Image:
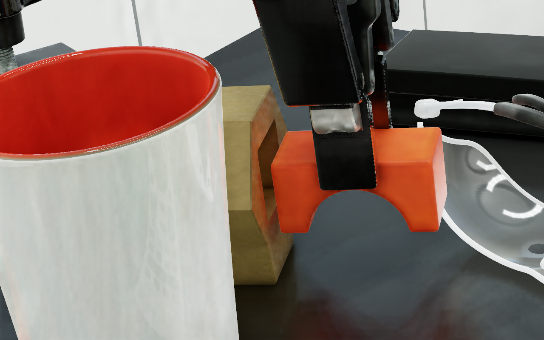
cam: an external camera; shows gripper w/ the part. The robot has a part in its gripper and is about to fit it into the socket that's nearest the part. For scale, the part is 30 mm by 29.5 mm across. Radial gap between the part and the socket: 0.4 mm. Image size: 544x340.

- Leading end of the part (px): (282, 181)
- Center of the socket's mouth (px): (271, 170)
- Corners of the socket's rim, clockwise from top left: (274, 117), (284, 187), (268, 223), (257, 151)
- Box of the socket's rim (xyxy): [257, 117, 284, 223]
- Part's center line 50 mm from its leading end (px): (410, 179)
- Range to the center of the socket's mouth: 57.9 cm
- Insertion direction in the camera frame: [-0.97, 0.02, 0.26]
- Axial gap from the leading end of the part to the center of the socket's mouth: 5.1 mm
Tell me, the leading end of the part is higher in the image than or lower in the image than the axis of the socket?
Lower
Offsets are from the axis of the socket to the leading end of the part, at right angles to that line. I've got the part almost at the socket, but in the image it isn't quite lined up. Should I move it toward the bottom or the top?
top
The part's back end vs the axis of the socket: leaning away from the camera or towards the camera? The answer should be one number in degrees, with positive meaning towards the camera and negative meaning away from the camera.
0
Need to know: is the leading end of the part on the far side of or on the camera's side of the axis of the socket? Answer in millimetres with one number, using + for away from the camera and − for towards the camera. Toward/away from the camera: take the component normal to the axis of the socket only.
-2.3
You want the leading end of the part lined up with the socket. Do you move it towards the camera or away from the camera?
Away
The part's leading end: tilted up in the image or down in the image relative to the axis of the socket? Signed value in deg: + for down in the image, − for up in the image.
0
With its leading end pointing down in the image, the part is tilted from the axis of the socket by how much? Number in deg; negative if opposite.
0
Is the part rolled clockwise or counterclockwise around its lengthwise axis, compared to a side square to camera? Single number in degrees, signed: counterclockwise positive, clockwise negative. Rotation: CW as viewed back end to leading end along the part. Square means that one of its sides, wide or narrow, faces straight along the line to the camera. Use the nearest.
28
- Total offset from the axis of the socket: 5.2 mm
